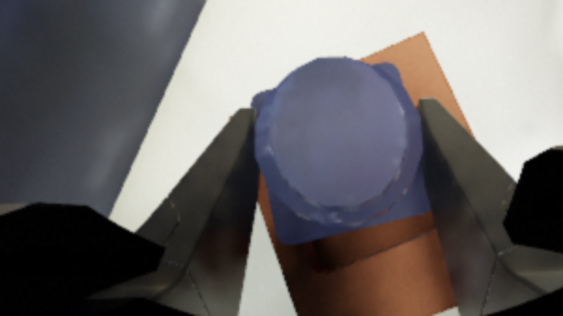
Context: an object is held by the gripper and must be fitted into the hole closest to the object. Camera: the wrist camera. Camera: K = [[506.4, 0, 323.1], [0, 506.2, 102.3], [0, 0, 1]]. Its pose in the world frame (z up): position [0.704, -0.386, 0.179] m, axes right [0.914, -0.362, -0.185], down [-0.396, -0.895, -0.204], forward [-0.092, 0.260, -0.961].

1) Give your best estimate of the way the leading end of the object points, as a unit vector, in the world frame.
[-0.14, -0.01, -0.99]

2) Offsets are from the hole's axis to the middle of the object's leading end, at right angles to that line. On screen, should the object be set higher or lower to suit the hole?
lower

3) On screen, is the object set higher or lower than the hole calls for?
higher

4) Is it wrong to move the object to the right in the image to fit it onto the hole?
No

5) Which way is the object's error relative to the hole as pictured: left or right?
Left

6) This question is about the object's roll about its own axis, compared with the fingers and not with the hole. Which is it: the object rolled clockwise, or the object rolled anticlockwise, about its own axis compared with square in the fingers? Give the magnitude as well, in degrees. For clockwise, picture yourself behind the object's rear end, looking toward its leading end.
anticlockwise, 11 deg

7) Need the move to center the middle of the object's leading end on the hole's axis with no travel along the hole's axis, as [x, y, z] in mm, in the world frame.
[1.7, -7.2, 0.0]

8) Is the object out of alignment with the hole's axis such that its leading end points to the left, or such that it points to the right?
left

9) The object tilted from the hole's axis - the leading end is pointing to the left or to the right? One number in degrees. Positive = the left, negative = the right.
7

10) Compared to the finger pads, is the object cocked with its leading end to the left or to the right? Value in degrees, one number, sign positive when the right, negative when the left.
0

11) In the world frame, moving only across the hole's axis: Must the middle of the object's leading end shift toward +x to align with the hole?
yes

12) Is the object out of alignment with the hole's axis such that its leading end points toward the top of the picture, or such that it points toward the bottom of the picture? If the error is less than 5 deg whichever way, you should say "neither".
neither

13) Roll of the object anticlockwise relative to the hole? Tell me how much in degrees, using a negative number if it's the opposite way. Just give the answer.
-8

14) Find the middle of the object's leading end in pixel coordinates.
(339, 151)

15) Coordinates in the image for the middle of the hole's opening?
(358, 174)

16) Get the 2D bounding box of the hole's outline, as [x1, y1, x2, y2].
[263, 75, 464, 278]

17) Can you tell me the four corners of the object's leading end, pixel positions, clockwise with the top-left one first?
(249, 96), (395, 61), (437, 210), (279, 248)

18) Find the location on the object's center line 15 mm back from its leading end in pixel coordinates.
(338, 140)

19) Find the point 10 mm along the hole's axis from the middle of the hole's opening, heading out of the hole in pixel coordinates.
(353, 171)

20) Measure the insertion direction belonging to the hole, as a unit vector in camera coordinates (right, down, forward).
[0.18, 0.20, 0.96]

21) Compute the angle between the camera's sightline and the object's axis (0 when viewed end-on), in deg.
10 deg

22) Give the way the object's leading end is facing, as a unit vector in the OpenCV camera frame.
[0.06, 0.26, 0.96]

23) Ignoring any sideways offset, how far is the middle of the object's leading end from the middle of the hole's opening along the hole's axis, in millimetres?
Can't tell exactly when looking along the axis: roughly 0 to 9 mm. A side view would settle it.

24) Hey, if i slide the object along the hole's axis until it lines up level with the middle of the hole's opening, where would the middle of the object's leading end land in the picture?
(343, 153)
